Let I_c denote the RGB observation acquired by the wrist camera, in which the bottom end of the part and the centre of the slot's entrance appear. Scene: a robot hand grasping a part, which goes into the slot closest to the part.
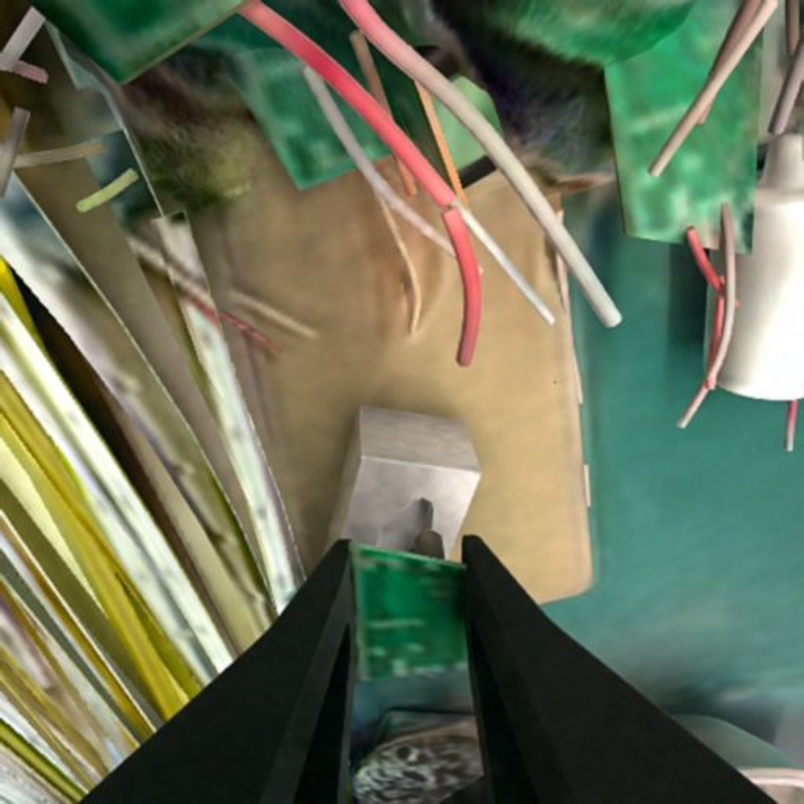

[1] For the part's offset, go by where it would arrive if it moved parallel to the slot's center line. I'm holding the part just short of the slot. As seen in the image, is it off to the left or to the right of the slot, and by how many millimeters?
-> To the right, 0.7 mm
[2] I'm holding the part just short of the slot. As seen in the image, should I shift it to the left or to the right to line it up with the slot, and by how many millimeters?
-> To the left, 0.7 mm
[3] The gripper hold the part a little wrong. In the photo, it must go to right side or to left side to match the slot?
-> Left side
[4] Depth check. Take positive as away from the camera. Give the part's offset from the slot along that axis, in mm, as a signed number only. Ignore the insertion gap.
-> -5.2
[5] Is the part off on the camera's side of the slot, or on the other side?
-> the camera's side
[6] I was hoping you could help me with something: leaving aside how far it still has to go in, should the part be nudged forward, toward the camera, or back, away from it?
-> back
